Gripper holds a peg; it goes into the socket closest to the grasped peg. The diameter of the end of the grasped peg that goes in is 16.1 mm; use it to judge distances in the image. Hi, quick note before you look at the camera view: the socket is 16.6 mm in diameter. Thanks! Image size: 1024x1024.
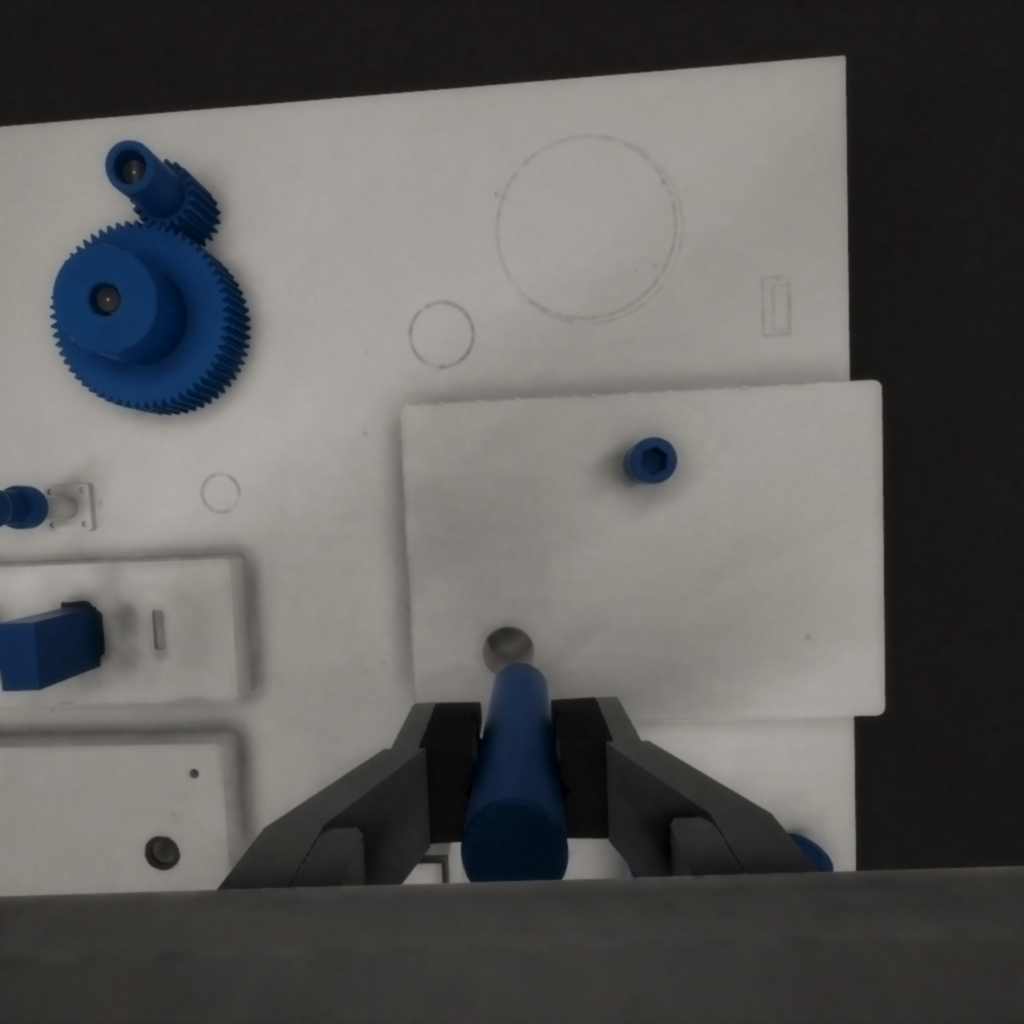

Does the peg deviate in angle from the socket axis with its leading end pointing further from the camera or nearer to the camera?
further
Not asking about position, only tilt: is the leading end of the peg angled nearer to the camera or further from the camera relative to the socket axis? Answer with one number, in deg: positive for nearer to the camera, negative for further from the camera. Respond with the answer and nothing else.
-2.6
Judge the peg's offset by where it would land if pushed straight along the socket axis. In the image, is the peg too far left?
No
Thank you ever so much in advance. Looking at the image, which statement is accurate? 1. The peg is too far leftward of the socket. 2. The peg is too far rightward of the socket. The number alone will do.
2
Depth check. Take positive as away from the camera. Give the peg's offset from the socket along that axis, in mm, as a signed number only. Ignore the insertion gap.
+4.4
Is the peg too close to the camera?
No.
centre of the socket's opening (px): x=508, y=652
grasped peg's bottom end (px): x=520, y=690
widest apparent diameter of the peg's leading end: 57 px
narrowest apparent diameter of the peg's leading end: 56 px
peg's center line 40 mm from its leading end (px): x=517, y=800
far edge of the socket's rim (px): x=507, y=678
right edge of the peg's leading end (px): x=548, y=692
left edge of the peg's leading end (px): x=492, y=688
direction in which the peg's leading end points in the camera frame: [0.04, 0.01, 1.00]
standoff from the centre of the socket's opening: 14.8 mm
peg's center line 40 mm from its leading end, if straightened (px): x=517, y=810
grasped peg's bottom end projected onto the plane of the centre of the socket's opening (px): x=520, y=666
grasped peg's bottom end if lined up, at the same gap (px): x=506, y=674
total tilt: 2.6°
